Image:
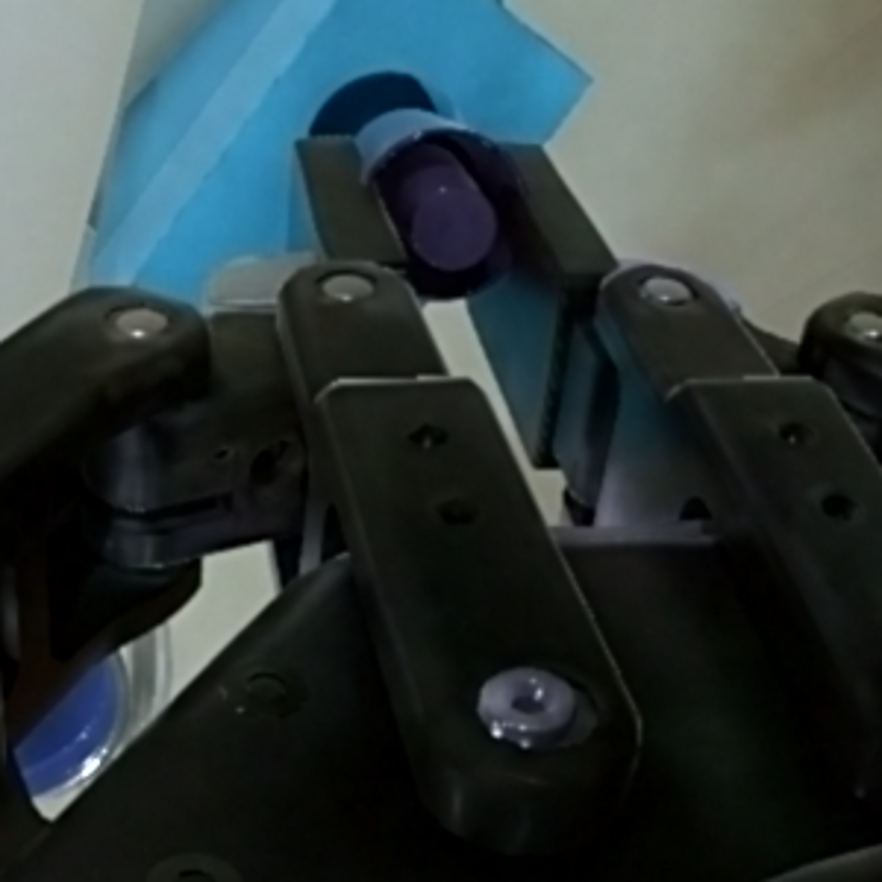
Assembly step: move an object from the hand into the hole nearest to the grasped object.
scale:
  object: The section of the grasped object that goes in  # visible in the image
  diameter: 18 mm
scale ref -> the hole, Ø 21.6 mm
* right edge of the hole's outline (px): [470, 157]
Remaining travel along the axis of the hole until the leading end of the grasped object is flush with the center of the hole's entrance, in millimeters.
Unclear when looking along the axis: probably 0 to 20 mm. A look from the side would help.
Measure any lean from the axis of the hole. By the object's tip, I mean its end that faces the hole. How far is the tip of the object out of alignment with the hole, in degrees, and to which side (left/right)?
2 degrees, right
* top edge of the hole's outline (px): [391, 71]
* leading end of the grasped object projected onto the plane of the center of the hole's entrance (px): [387, 157]
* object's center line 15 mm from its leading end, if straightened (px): [435, 194]
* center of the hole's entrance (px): [388, 156]
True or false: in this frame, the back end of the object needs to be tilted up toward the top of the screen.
True
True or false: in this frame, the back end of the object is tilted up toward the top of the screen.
False
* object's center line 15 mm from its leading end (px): [430, 200]
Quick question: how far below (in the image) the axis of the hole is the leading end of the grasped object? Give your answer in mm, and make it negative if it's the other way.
0.1
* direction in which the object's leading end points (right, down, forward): [0.01, -0.32, 0.95]
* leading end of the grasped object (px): [407, 172]
